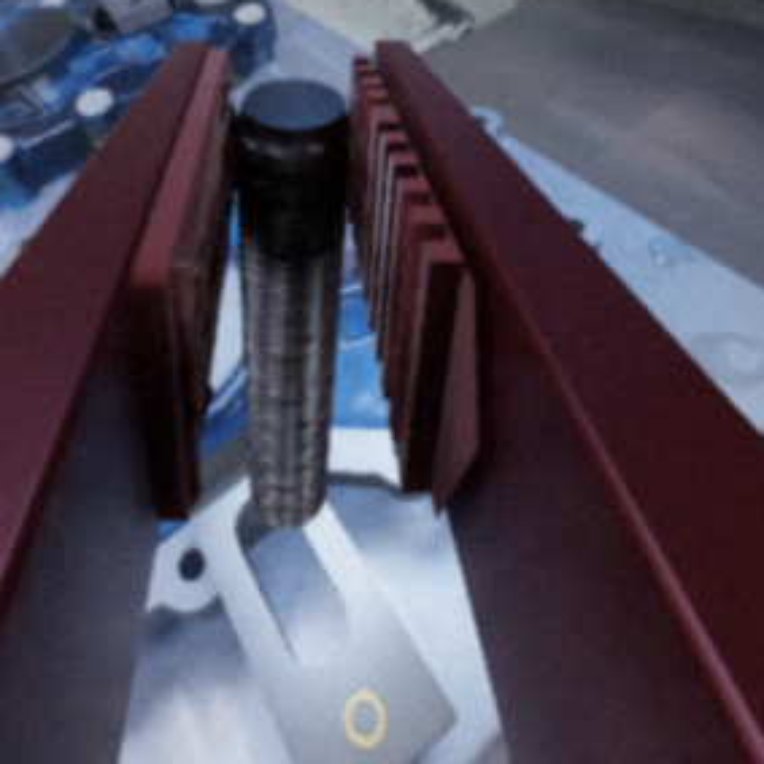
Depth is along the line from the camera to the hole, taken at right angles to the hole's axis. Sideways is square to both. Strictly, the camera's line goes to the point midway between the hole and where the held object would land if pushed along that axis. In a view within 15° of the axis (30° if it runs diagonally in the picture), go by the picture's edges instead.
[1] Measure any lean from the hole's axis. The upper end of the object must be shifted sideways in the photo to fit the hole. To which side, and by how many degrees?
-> Left, 13°

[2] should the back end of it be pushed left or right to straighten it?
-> left

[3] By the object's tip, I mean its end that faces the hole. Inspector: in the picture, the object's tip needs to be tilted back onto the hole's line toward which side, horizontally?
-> Right

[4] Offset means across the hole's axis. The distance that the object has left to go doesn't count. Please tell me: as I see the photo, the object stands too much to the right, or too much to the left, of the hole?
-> Too much to the right

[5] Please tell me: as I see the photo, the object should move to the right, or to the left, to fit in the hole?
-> To the left

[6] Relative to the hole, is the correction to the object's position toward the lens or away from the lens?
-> Away from the lens

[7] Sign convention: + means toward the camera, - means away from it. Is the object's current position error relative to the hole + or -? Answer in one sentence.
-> The error is +.
